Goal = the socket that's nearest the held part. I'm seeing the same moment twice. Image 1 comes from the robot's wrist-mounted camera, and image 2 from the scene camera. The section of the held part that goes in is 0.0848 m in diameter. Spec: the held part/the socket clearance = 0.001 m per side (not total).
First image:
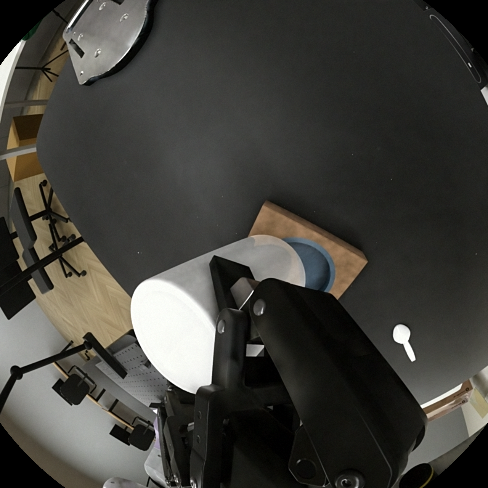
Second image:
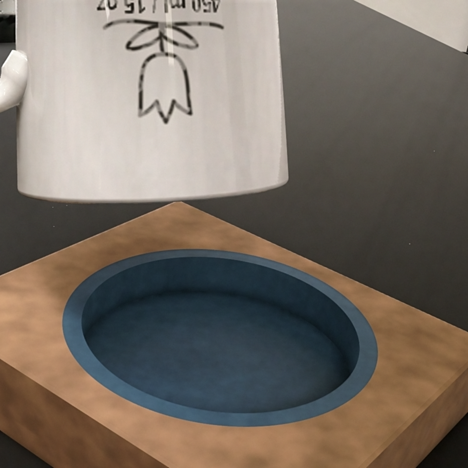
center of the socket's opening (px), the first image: (293, 276)
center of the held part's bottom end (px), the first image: (263, 277)
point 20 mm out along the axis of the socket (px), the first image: (292, 286)
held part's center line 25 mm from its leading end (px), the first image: (253, 284)
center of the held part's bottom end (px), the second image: (154, 186)
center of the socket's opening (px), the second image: (222, 325)
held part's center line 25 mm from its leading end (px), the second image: (151, 106)
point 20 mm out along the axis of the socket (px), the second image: (229, 269)
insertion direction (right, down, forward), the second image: [-0.12, 0.88, 0.46]
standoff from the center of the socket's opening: 34 mm
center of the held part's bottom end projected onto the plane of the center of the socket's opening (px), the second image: (146, 277)
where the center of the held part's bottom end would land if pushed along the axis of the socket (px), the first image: (268, 260)
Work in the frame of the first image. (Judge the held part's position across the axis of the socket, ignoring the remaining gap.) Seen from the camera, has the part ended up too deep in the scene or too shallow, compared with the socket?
Too shallow
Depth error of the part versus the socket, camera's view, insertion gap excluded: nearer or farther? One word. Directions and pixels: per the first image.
nearer
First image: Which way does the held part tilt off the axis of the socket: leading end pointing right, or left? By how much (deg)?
right, 13 degrees
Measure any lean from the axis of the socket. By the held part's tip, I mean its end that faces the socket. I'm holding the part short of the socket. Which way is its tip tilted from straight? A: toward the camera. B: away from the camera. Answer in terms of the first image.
B
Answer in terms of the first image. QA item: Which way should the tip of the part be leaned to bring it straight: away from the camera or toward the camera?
The tip should be leaned 14° toward the camera.
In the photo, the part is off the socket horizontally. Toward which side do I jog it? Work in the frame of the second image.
The right side
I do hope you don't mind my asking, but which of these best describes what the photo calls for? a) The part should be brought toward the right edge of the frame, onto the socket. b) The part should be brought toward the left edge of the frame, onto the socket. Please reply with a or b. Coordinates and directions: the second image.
a
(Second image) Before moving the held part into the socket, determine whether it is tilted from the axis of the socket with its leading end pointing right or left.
right
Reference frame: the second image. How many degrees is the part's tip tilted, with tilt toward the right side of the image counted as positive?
9°
